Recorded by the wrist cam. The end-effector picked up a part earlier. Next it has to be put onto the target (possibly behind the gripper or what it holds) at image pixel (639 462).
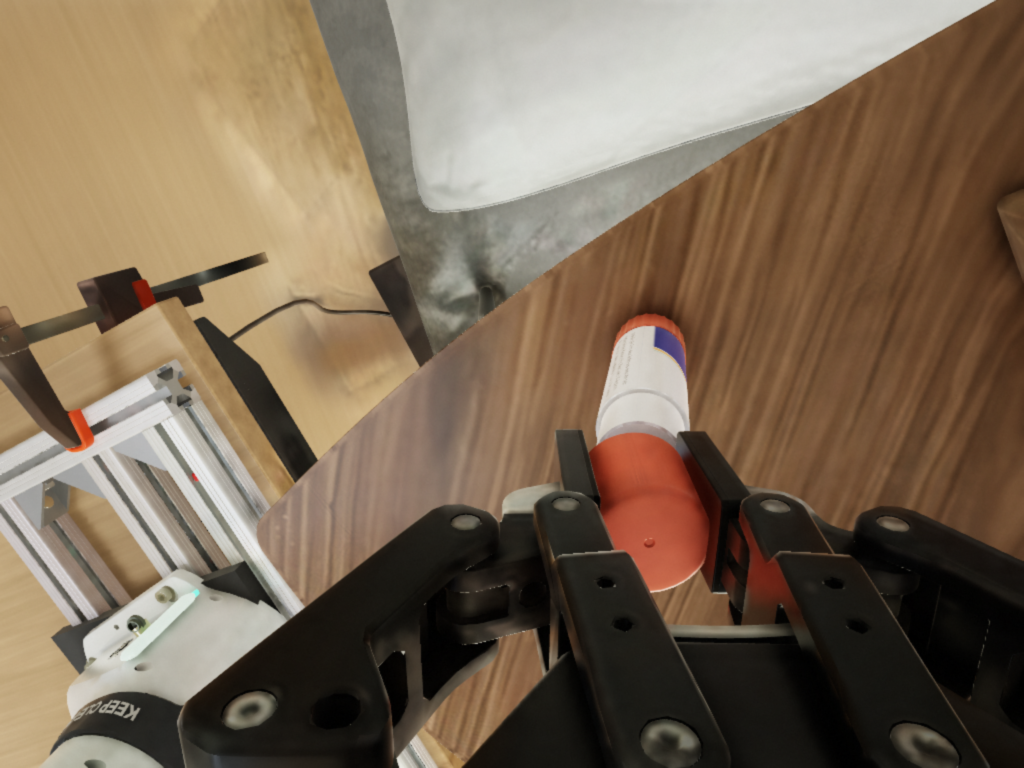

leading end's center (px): (631, 481)
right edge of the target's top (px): (686, 467)
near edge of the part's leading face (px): (635, 432)
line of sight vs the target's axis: 27.4 deg
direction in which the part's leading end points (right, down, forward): [0.02, -0.37, 0.93]
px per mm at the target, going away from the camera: 3.5
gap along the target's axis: 8.2 mm
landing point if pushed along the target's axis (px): (632, 465)
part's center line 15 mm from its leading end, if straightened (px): (628, 513)

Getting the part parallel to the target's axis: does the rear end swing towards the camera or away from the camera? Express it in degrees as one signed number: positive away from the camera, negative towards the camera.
-0.1

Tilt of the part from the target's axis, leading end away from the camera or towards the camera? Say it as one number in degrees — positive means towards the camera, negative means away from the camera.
0.1

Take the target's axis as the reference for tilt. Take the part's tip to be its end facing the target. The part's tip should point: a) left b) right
b

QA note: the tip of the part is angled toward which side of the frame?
Left

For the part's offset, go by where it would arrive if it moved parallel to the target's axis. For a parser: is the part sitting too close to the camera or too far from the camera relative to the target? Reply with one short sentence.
It is too far from the camera.

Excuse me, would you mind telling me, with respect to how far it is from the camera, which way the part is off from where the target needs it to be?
Too far from the camera
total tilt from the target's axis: 11.1 deg
